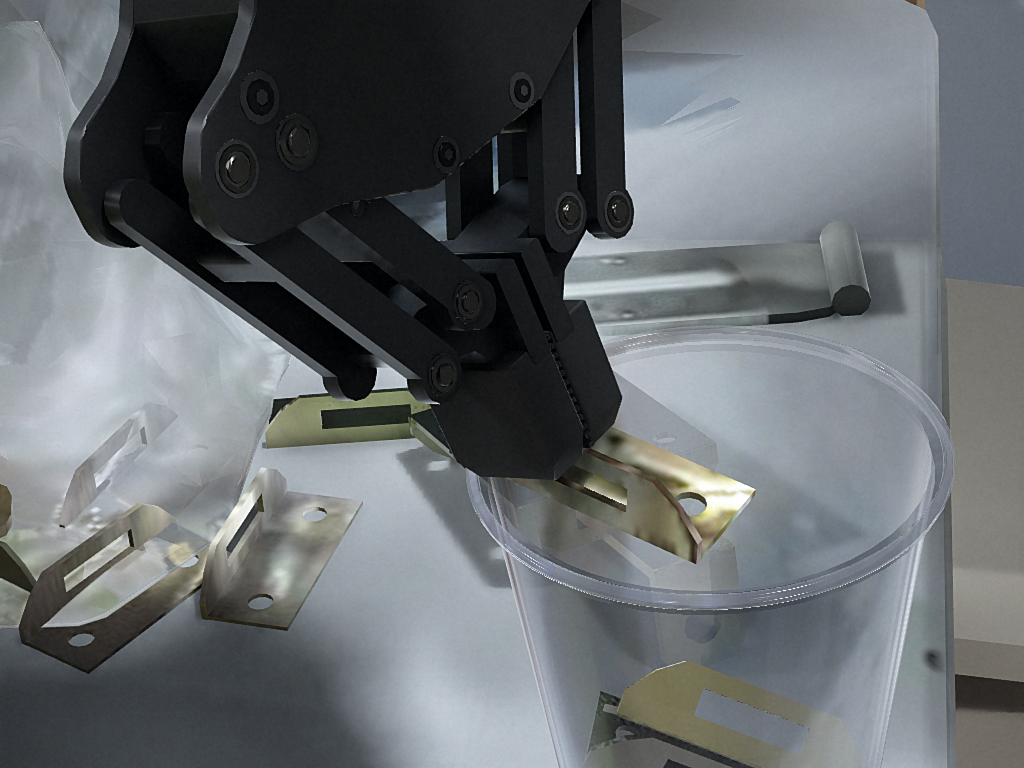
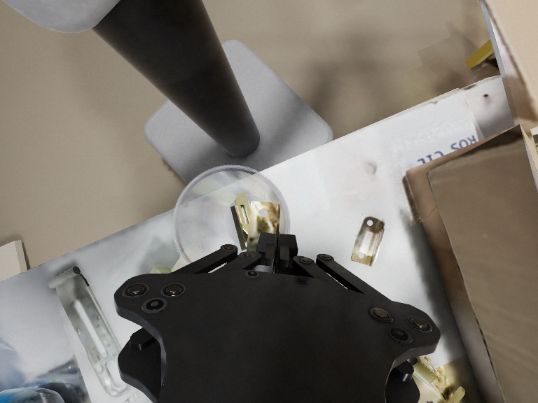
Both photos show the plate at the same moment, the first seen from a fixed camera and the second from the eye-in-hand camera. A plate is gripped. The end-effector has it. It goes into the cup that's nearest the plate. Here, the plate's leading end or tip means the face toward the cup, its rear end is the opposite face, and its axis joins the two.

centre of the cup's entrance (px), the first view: [709, 451]

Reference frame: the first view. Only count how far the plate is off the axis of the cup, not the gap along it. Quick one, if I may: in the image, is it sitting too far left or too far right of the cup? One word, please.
left
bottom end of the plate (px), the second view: [262, 237]
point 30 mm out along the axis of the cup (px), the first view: [703, 273]
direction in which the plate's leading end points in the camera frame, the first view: [-0.02, 0.75, 0.66]

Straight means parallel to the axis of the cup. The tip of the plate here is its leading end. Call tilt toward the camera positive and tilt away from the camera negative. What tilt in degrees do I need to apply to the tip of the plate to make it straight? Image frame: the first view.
+8.3°

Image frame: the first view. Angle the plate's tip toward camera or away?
toward

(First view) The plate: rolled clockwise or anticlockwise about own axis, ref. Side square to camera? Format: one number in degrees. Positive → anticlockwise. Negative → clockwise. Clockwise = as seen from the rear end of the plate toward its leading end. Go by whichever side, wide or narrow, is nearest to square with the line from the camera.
-29.5
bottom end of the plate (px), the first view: [601, 475]
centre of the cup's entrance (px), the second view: [229, 224]

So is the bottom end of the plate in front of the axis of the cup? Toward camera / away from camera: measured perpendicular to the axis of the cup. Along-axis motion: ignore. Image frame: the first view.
yes

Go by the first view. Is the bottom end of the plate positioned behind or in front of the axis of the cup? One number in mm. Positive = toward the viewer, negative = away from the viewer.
15

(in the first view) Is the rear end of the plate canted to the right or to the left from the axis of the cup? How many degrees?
right, 4.7 deg

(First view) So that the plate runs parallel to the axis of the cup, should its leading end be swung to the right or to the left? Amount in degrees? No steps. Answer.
right, 4.7 deg
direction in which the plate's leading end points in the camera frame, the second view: [0.00, 0.18, 0.98]
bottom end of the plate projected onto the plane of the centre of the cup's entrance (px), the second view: [264, 236]
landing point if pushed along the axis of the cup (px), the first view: [603, 515]
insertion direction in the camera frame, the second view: [0.09, 0.04, 1.00]
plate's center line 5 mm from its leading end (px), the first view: [602, 448]
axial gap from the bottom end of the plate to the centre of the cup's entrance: 7 mm

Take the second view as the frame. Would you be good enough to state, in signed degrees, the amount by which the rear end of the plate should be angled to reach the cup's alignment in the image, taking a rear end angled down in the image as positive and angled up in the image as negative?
+8.1°

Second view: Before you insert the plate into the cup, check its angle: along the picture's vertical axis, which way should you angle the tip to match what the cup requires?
Up

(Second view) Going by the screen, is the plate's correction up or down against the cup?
The correction is up on the screen.
